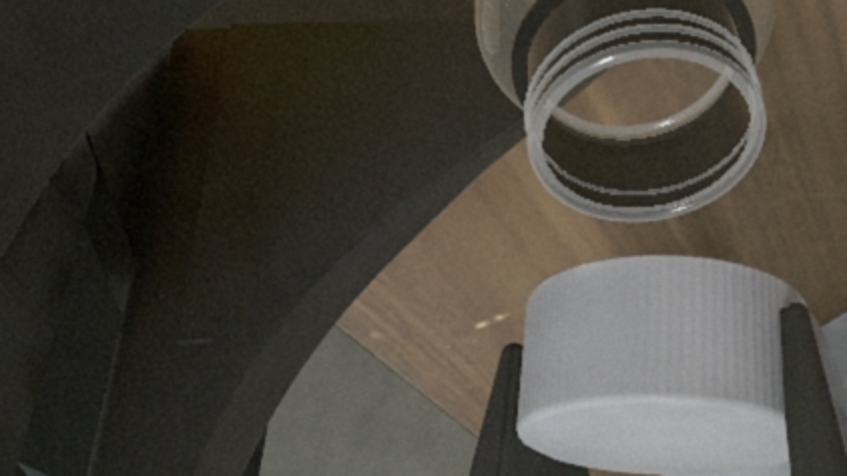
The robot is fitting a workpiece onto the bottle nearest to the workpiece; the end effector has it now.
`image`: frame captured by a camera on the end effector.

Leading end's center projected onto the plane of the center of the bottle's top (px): [642, 209]
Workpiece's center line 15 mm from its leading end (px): [656, 419]
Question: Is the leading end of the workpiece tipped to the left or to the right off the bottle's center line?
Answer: Right
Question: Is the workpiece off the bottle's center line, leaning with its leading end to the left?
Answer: No
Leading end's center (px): [658, 308]
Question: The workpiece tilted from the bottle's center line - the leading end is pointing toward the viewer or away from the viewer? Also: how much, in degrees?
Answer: Toward, 12.9°
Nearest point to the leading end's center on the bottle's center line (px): [665, 246]
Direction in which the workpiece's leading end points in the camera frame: [0.04, -0.89, 0.45]
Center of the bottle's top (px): [647, 145]
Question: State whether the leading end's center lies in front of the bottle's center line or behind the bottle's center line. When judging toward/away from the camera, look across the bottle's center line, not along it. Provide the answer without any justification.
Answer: Behind
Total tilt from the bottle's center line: 15.8°
